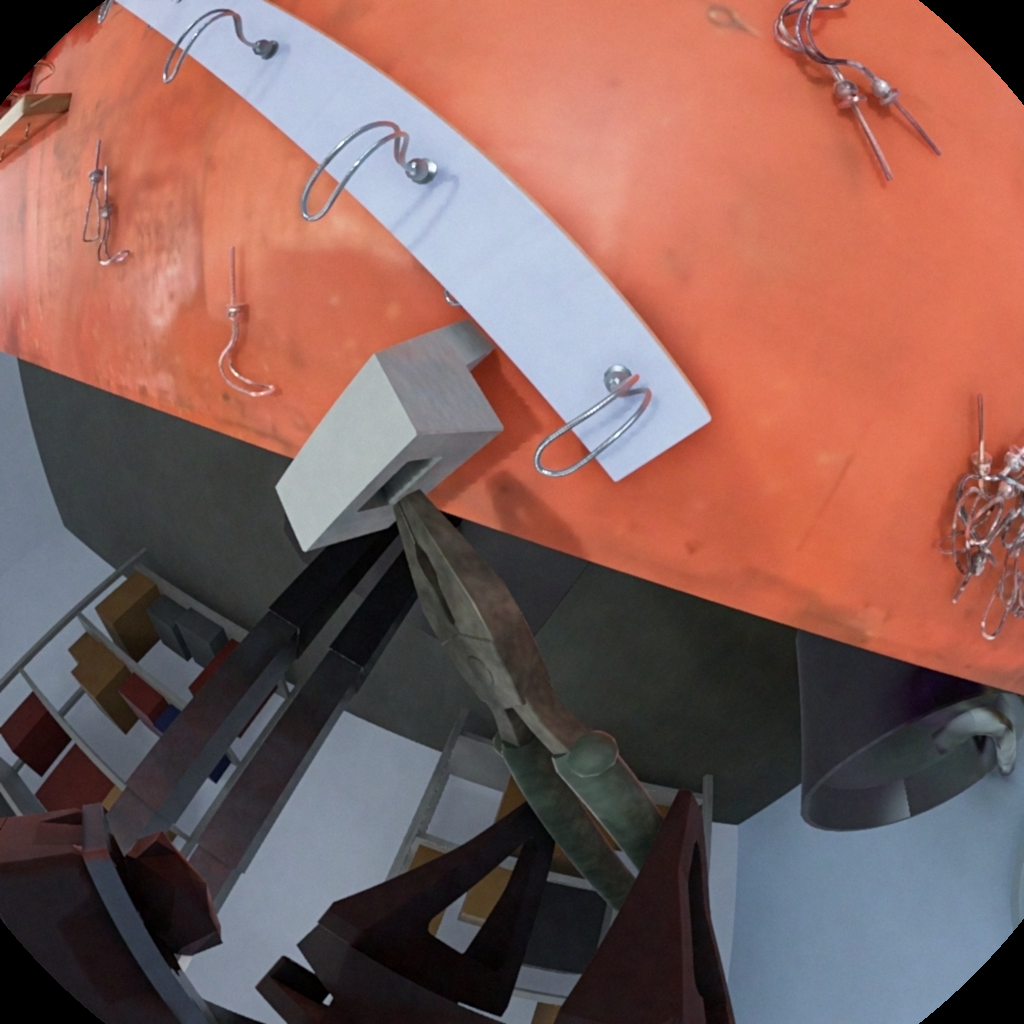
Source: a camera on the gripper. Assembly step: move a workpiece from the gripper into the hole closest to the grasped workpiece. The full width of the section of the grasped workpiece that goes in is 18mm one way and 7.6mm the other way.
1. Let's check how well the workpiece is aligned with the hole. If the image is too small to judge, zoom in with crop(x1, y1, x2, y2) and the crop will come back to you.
crop(260, 360, 680, 780)
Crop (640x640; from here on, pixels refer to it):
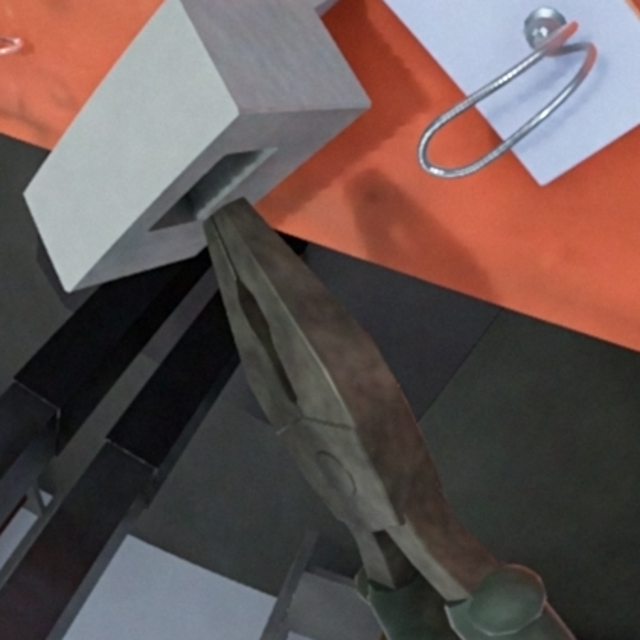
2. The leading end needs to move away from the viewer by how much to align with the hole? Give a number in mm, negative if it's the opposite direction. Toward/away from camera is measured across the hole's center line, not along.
0
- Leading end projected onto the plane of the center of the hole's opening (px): [212, 190]
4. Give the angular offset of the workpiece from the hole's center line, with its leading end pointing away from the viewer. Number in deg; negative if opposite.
-10
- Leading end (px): [222, 209]
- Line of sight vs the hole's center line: 73°
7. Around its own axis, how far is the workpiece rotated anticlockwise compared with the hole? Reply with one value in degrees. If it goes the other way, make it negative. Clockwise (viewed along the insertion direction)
18
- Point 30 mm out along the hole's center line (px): [304, 363]
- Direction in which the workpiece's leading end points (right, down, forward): [-0.47, -0.88, -0.05]
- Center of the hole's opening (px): [210, 190]
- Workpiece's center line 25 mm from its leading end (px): [299, 352]
